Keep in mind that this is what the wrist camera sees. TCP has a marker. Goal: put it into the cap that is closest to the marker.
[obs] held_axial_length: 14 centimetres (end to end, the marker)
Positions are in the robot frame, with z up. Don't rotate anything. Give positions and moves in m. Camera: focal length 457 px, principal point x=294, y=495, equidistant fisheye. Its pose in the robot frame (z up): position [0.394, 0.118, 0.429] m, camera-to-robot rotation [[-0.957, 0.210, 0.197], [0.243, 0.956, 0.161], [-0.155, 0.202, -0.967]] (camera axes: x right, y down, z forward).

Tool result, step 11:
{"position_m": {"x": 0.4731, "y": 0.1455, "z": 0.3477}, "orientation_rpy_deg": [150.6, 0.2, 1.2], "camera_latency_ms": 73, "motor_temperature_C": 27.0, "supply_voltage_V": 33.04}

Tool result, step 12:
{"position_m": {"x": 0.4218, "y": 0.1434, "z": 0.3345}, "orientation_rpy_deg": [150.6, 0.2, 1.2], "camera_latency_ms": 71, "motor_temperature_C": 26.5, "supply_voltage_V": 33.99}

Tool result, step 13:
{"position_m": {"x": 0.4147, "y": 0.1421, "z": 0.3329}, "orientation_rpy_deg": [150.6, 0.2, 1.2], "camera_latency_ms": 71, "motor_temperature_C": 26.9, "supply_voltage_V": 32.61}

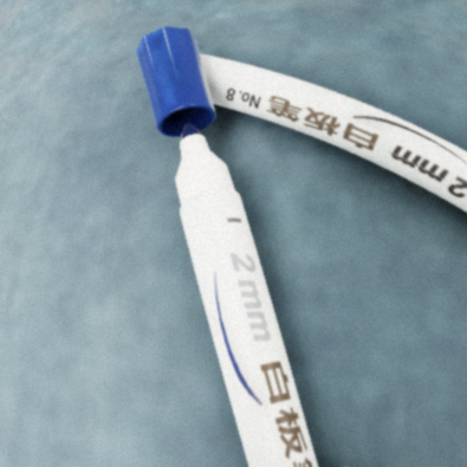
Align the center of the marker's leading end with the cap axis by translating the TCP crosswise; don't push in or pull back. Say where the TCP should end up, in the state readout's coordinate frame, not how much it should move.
{"x": 0.4144, "y": 0.1423, "z": 0.3346}

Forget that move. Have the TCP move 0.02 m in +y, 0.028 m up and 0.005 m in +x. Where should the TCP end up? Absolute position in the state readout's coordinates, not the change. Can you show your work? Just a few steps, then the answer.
Now at {"x": 0.4147, "y": 0.1421, "z": 0.3329}
Move by {"x": 0.0050, "y": 0.0200, "z": 0.0280}
x: 0.4147 + 0.0050 = 0.4197
y: 0.1421 + 0.0200 = 0.1621
z: 0.3329 + 0.0280 = 0.3609
So: {"x": 0.4197, "y": 0.1621, "z": 0.3609}

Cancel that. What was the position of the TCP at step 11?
{"x": 0.4731, "y": 0.1455, "z": 0.3477}
